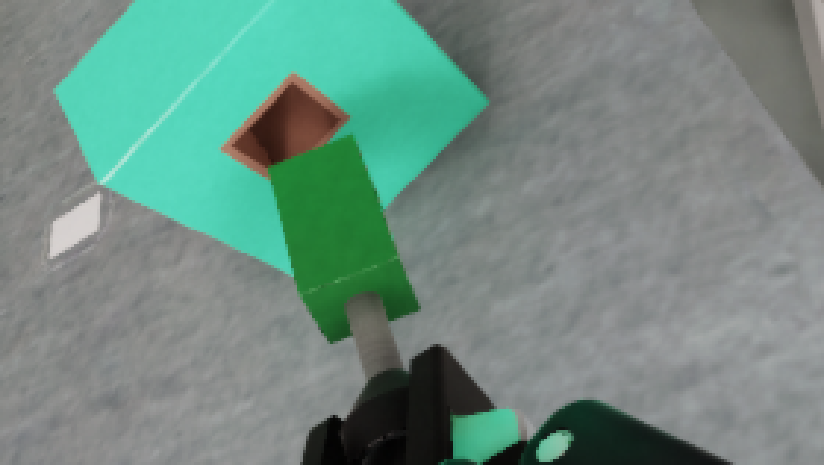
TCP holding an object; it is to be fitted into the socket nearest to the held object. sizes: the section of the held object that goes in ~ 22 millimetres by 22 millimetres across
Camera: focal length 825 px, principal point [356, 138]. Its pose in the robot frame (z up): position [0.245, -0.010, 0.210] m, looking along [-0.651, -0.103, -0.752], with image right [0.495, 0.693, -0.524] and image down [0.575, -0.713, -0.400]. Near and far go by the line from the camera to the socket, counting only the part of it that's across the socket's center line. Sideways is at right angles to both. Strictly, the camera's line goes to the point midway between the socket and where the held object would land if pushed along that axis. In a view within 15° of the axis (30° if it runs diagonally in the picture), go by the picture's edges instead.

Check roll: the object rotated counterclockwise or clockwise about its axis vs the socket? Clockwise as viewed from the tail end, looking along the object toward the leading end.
Clockwise
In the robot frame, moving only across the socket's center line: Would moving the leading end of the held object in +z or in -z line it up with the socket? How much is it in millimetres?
-z, 1.8 mm
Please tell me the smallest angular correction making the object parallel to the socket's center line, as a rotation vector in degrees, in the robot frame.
[0, 7, 14]
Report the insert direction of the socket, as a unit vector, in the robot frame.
[-1.00, 0.00, 0.00]
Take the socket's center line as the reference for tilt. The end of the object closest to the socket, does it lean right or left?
It leans right.
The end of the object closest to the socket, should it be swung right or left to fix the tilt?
It should be swung left.
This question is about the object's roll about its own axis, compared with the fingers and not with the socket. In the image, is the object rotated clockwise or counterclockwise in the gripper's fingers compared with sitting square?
clockwise
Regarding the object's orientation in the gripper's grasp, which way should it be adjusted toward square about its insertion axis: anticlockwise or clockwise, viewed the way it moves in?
Anticlockwise
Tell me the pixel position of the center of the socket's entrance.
[287, 132]
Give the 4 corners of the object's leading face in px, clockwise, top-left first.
[266, 166], [352, 132], [375, 188], [295, 219]
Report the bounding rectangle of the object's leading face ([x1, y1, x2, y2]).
[266, 132, 375, 219]
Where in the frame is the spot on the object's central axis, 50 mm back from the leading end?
[377, 351]
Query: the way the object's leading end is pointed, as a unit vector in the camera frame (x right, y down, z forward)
[-0.25, -0.67, 0.70]
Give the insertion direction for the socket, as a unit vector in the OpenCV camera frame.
[-0.49, -0.58, 0.65]
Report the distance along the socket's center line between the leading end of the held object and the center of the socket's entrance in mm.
21.4 mm
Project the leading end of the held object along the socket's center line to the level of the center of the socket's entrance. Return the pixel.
[285, 128]
